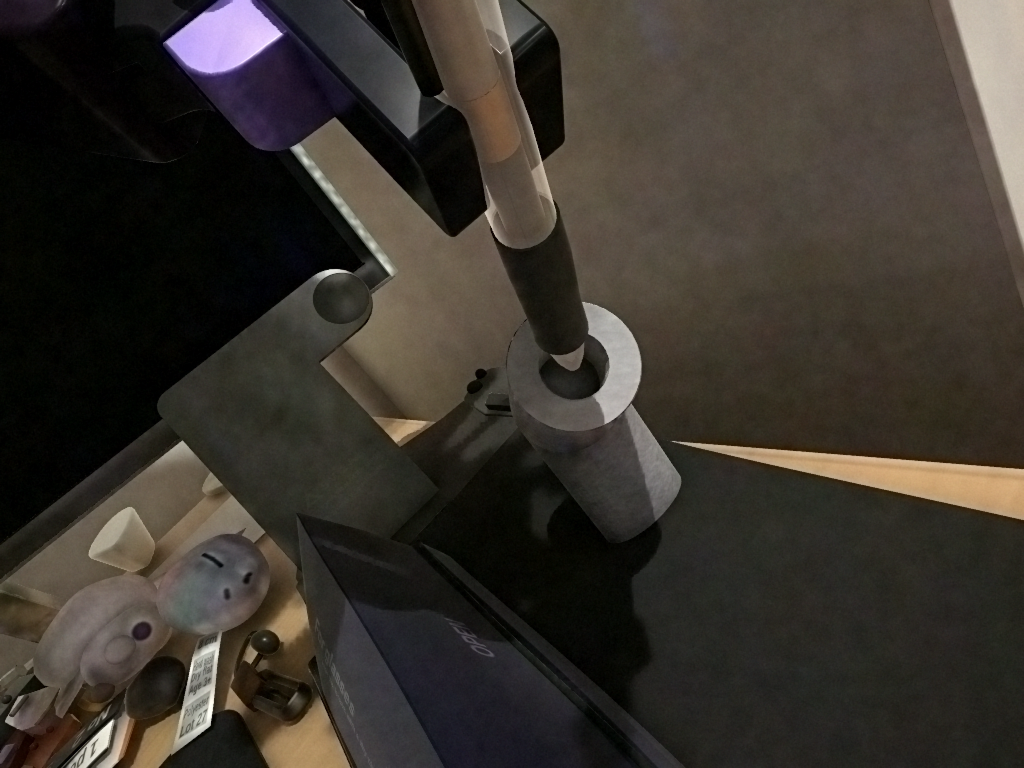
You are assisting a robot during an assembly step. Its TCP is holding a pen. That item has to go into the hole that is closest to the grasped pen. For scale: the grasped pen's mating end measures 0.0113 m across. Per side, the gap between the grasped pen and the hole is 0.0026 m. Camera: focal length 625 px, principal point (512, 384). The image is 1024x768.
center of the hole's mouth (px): (573, 364)
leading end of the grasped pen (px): (572, 363)
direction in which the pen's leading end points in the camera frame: [0.23, 0.35, 0.91]
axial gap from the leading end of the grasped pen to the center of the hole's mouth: 2.3 mm
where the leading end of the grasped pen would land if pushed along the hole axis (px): (572, 366)
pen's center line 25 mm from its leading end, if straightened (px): (582, 330)
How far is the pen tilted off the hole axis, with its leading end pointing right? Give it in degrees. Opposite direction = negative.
14
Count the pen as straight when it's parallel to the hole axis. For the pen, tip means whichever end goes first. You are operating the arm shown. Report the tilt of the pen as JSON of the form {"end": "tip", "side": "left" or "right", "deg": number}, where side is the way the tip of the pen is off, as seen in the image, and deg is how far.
{"end": "tip", "side": "right", "deg": 14}
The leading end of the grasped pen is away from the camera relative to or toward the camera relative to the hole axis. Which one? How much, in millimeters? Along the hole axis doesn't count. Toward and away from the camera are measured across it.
0.4 mm toward
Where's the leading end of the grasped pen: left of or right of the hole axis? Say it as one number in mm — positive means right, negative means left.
-0.3
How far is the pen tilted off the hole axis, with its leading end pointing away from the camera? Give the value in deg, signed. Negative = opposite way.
-4
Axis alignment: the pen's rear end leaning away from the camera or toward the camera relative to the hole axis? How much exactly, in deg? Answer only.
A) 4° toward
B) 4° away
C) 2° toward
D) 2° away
B
